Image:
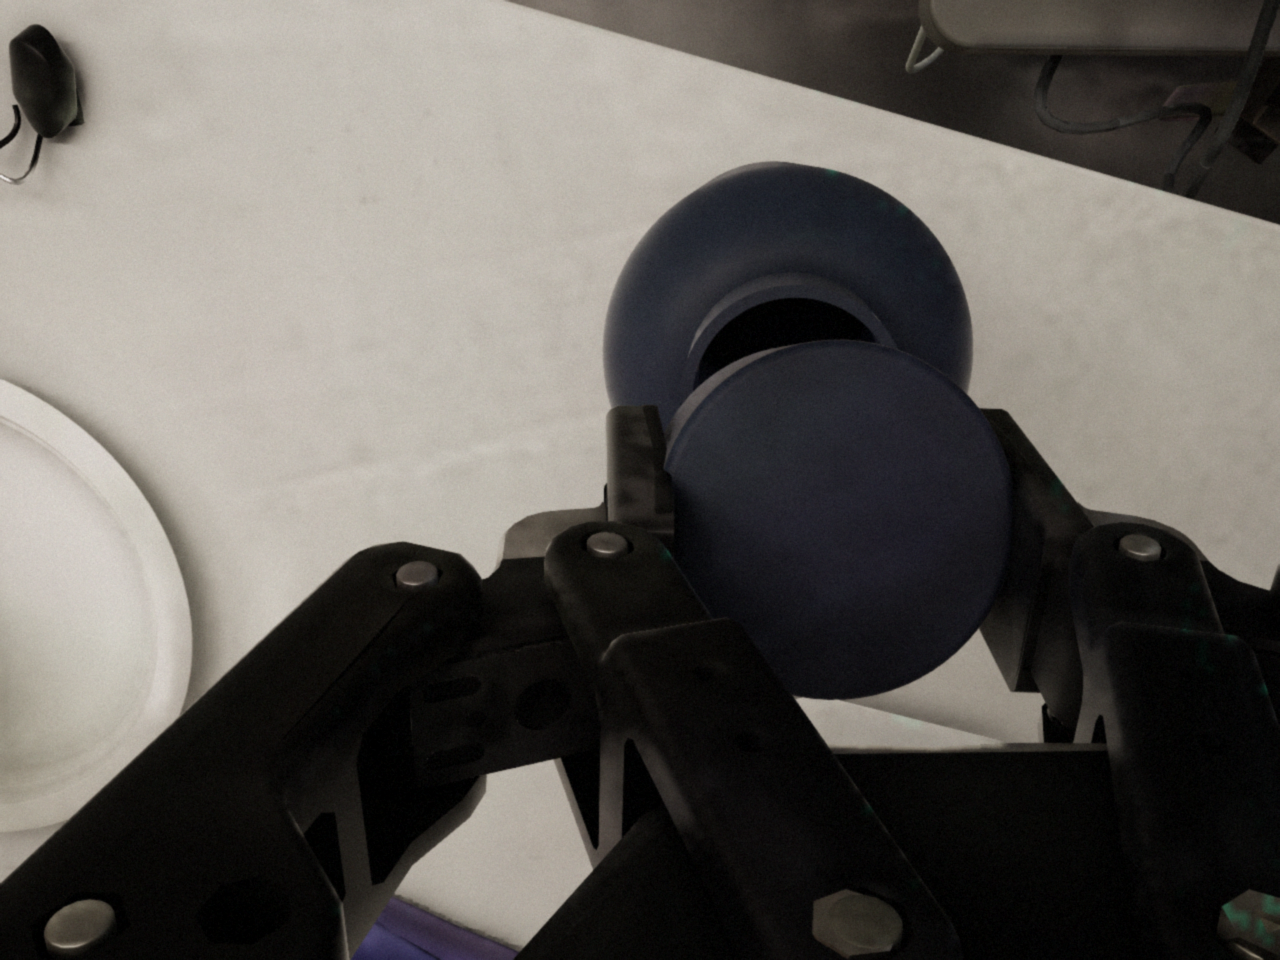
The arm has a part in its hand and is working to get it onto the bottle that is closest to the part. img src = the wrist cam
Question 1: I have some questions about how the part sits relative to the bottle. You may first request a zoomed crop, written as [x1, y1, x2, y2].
[490, 220, 1110, 840]
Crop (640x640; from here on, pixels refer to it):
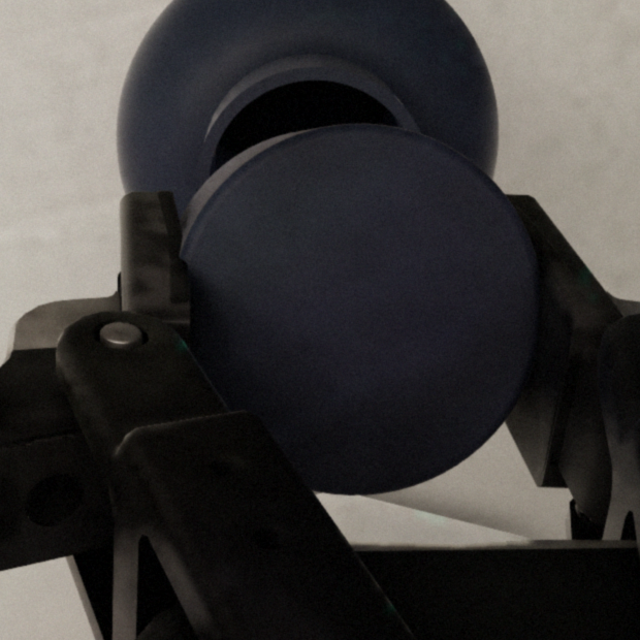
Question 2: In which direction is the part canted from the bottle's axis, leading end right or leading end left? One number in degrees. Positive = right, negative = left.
-6.1
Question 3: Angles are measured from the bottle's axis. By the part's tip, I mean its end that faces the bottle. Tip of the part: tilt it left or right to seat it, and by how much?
Right by 6.1°
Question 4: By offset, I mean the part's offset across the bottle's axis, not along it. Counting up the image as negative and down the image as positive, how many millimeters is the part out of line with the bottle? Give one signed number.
+8 mm
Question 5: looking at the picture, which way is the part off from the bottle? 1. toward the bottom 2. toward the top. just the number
1
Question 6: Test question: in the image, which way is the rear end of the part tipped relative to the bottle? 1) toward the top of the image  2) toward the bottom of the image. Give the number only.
1
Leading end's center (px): (321, 288)
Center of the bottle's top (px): (313, 184)
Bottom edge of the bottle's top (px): (309, 298)
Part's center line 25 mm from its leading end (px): (354, 309)
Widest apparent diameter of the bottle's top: 239 px
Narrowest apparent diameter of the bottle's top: 228 px
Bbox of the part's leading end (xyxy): [164, 130, 478, 444]
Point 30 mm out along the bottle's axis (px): (321, 226)
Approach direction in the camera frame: [0.08, -0.25, 0.97]
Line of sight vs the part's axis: 10.3 degrees
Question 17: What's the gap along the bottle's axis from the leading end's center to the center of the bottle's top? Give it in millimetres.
Unclear when looking along the axis: about 16 to 38 mm. A look from the side would help.
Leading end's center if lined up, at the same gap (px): (321, 229)
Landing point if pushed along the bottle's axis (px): (313, 235)
